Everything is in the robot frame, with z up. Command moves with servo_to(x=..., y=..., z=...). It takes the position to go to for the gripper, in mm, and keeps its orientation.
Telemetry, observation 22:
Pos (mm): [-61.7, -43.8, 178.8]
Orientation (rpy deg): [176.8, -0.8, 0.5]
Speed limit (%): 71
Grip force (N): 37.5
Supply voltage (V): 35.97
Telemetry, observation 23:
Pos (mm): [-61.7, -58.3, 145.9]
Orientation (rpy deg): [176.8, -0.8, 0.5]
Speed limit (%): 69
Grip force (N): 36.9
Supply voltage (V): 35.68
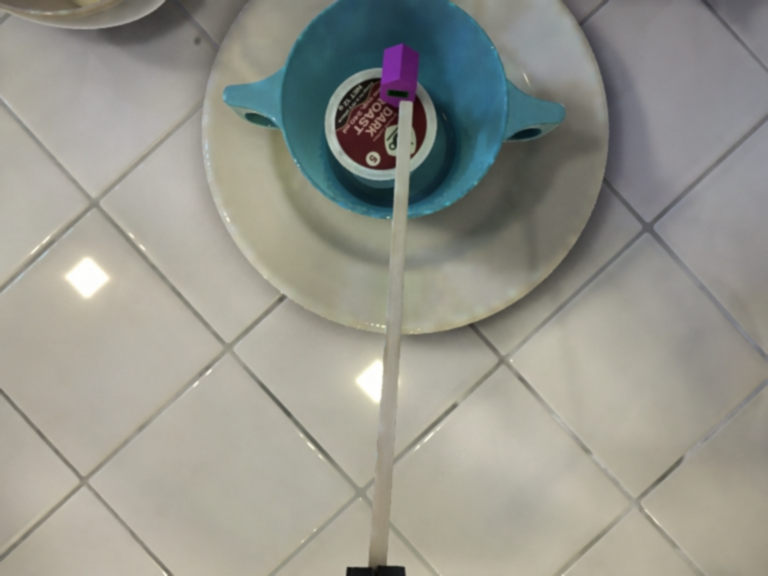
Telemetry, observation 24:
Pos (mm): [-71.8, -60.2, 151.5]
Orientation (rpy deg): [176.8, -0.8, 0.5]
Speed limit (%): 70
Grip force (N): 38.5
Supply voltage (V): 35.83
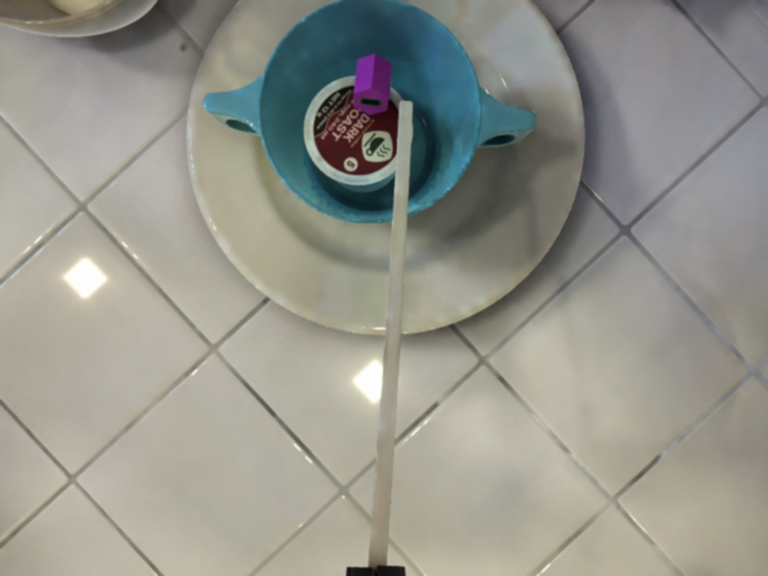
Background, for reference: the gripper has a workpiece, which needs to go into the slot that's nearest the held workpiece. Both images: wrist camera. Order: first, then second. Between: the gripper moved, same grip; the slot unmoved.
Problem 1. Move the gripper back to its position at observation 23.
servo_to(x=-61.7, y=-58.3, z=145.9)

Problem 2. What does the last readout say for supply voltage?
35.83 V
